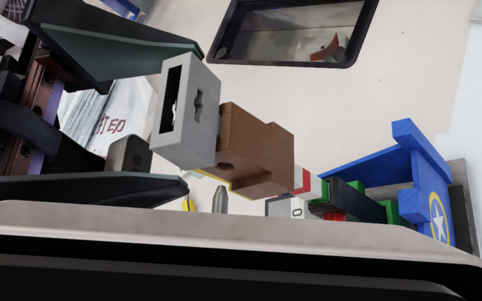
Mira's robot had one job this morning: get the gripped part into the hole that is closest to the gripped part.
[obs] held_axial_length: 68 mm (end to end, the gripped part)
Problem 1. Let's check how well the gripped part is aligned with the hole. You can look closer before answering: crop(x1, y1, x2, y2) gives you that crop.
crop(170, 140, 270, 240)
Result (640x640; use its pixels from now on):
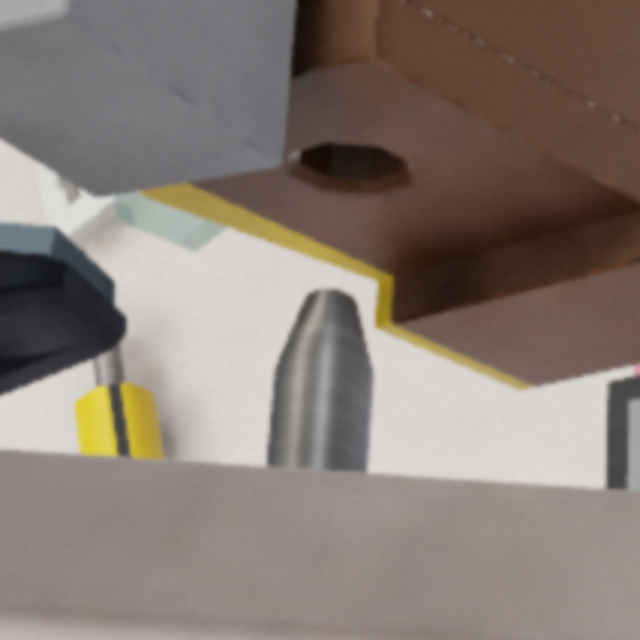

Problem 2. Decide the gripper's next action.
Tilt the gripped part's back end 8.3 degrees away from the camera, pivoting on its leading end. Move the gripped part 0.7 mm right. Then push it straight in.

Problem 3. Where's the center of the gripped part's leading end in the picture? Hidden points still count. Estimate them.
(330, 298)

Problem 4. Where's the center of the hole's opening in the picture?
(350, 168)

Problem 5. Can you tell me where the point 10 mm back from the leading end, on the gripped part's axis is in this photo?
(320, 426)

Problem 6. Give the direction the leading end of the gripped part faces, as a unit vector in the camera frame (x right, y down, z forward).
[0.05, -0.83, 0.55]

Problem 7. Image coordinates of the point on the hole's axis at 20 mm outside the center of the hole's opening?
(330, 433)

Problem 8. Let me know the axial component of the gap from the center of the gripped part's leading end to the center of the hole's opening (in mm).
10.1 mm

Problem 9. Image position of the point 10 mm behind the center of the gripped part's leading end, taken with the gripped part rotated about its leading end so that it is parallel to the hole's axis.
(320, 434)

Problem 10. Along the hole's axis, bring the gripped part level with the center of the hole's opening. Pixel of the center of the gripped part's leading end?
(340, 167)

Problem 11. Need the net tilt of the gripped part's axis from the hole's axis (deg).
8.3 degrees
